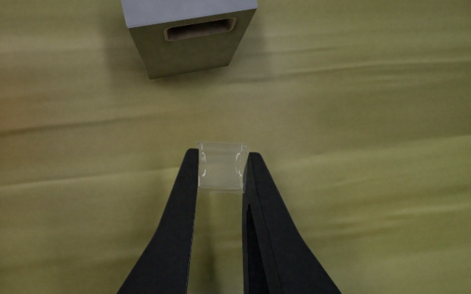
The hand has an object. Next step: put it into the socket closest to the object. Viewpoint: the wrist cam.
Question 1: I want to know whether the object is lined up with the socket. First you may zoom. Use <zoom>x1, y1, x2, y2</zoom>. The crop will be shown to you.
<zoom>80, 0, 330, 250</zoom>
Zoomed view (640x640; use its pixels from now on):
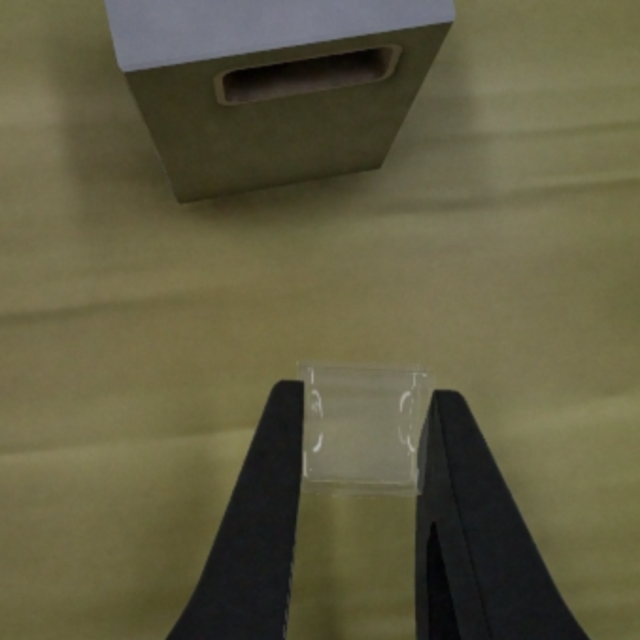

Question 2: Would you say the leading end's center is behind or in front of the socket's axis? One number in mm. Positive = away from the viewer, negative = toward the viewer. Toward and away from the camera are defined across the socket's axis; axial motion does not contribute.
1

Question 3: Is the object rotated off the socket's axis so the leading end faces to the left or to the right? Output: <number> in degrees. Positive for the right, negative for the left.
15

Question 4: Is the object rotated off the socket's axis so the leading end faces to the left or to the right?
Right

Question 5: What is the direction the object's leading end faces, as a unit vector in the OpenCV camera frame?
[0.06, -0.99, -0.14]

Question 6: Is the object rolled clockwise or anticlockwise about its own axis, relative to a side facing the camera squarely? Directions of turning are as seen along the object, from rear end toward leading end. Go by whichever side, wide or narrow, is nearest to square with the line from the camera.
Clockwise

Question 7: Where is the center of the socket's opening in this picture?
(307, 75)

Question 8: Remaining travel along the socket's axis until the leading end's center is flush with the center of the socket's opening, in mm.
36 mm

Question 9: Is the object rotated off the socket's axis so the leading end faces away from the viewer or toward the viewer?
Toward

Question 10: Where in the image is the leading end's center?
(366, 365)

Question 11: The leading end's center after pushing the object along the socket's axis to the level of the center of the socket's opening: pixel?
(304, 78)
